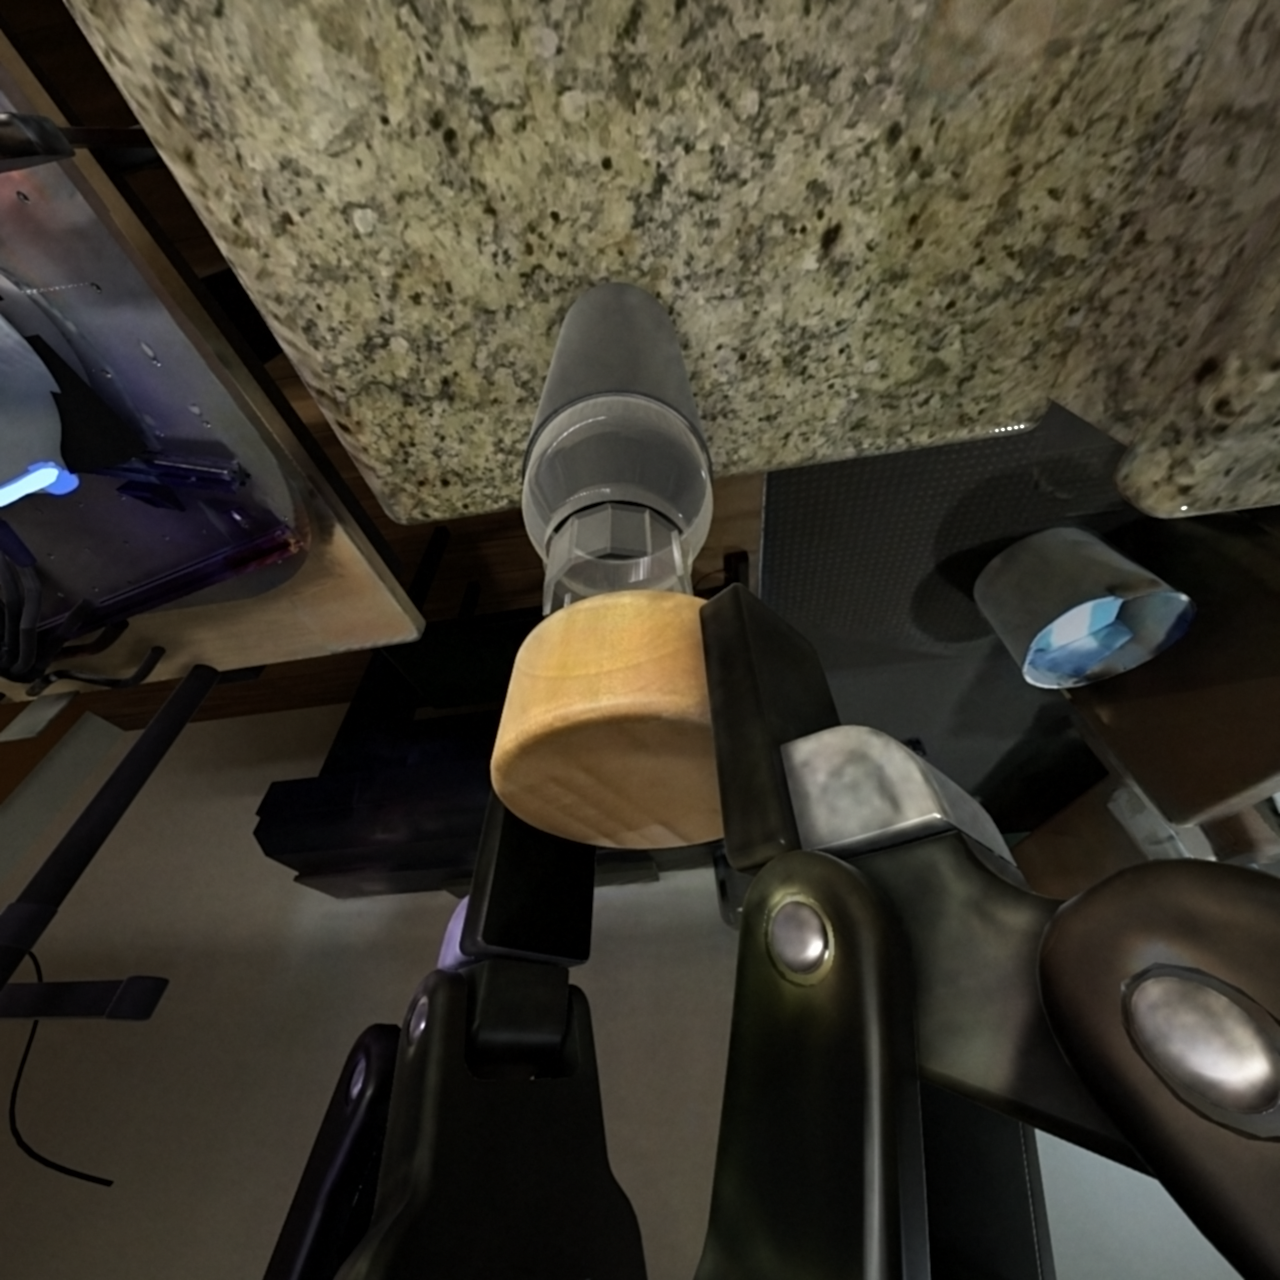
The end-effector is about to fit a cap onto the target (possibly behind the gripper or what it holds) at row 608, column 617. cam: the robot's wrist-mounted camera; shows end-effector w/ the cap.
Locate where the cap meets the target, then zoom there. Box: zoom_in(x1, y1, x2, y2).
zoom_in(370, 170, 1070, 870)
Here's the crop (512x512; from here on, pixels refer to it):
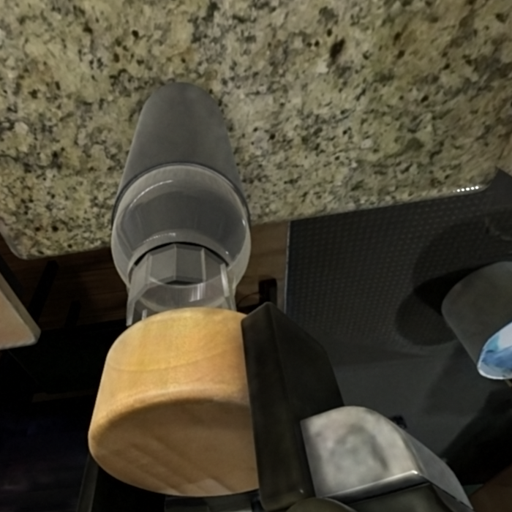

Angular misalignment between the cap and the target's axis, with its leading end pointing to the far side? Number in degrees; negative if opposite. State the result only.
+1

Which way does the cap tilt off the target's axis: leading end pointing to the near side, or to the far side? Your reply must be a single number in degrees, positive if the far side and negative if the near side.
+1

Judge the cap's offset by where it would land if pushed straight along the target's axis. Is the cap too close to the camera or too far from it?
Too close

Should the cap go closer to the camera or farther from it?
Farther

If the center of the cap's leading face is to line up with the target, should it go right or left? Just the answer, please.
left

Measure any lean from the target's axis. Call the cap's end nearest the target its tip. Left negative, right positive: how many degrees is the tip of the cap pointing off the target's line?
2°

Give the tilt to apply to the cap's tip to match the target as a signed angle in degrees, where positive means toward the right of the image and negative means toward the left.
-2°
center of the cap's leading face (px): (199, 376)
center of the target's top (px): (181, 320)
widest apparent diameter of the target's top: 110 px
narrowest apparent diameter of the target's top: 80 px
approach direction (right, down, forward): [-0.03, -0.74, 0.67]
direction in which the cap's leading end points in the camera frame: [0.00, -0.72, 0.69]
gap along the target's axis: 41.1 mm
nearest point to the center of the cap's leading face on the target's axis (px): (180, 413)
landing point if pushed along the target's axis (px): (195, 282)
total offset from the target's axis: 19.4 mm
